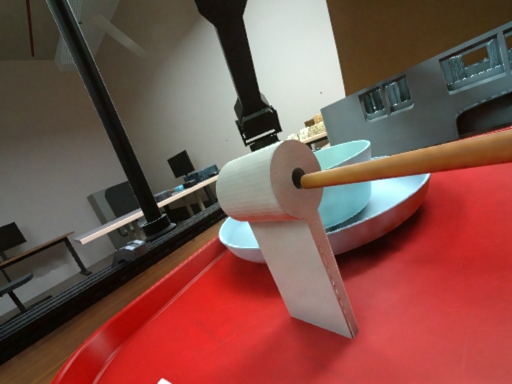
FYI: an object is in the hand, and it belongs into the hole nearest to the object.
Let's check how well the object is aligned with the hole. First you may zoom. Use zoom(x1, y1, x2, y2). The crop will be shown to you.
zoom(260, 120, 370, 230)
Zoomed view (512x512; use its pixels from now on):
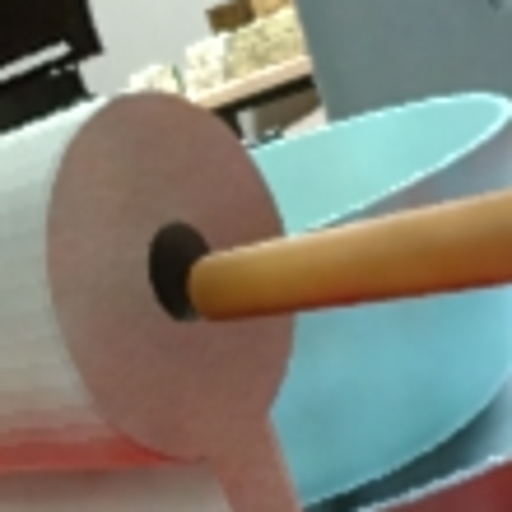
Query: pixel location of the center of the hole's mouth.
(183, 272)
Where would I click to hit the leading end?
(204, 291)
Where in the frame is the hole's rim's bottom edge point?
(193, 323)
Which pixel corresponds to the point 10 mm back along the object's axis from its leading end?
(319, 271)
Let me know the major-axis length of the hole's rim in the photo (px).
104
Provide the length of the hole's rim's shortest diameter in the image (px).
67
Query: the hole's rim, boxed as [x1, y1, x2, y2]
[148, 220, 217, 324]
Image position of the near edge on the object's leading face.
(182, 295)
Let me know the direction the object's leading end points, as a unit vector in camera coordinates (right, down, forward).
[-0.63, 0.11, 0.77]
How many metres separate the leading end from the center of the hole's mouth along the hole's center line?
0.0024 m
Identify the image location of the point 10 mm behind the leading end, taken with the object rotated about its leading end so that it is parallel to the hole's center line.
(319, 269)
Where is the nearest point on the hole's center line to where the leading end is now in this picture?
(208, 267)
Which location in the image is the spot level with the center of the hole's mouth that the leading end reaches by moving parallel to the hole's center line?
(179, 295)
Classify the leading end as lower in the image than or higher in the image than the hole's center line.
Lower
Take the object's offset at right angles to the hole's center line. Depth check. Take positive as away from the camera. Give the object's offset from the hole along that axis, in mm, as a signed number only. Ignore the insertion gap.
-1.0
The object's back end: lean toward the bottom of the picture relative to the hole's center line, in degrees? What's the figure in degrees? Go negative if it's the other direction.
1
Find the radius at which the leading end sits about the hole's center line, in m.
0.0020
